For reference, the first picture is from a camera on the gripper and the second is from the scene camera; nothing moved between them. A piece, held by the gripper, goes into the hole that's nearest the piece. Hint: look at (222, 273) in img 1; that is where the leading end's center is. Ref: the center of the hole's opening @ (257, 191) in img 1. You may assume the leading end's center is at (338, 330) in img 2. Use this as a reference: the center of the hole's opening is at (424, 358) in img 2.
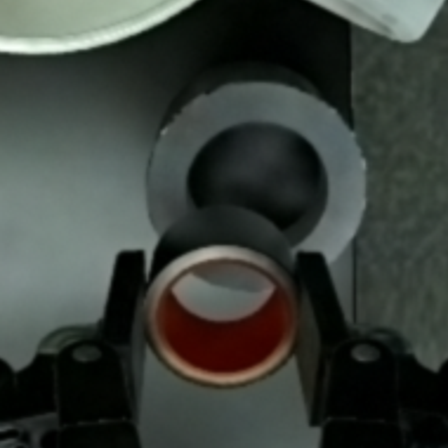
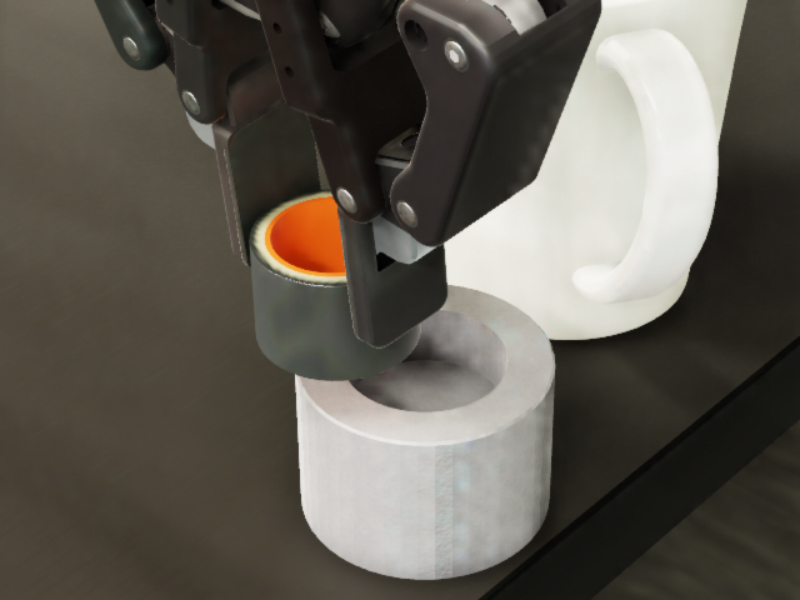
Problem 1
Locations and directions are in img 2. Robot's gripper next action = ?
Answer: Shift the piece 18.9 mm right and 4.9 mm to the far side. Then slide it straight in.
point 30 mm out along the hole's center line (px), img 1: (266, 233)
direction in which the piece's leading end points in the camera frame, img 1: [-0.07, -0.31, 0.95]
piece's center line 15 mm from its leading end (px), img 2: (336, 274)
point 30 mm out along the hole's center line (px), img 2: (424, 249)
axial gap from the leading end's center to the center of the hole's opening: 12.3 mm
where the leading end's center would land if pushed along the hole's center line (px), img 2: (340, 374)
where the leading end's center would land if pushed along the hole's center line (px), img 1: (221, 254)
